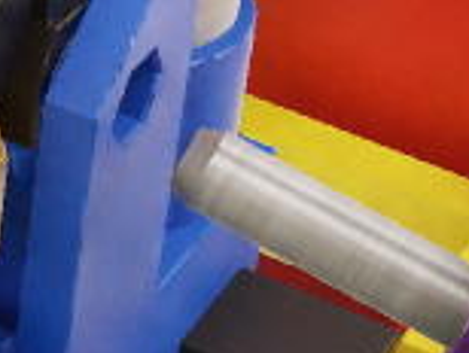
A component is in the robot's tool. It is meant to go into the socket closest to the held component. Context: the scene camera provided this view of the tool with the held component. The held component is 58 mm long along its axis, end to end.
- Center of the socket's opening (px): [137, 99]
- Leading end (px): [183, 156]
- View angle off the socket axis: 72°
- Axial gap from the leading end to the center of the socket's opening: 6.0 mm
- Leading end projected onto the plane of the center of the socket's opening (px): [127, 133]

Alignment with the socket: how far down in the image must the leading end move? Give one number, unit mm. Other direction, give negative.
-3.3

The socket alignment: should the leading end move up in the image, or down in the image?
Up

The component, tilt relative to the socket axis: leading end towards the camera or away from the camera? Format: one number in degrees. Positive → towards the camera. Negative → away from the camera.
15

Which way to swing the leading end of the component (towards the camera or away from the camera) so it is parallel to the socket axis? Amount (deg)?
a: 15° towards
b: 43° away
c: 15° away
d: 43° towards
c

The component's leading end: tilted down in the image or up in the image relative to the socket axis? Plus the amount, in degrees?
Up, 6°
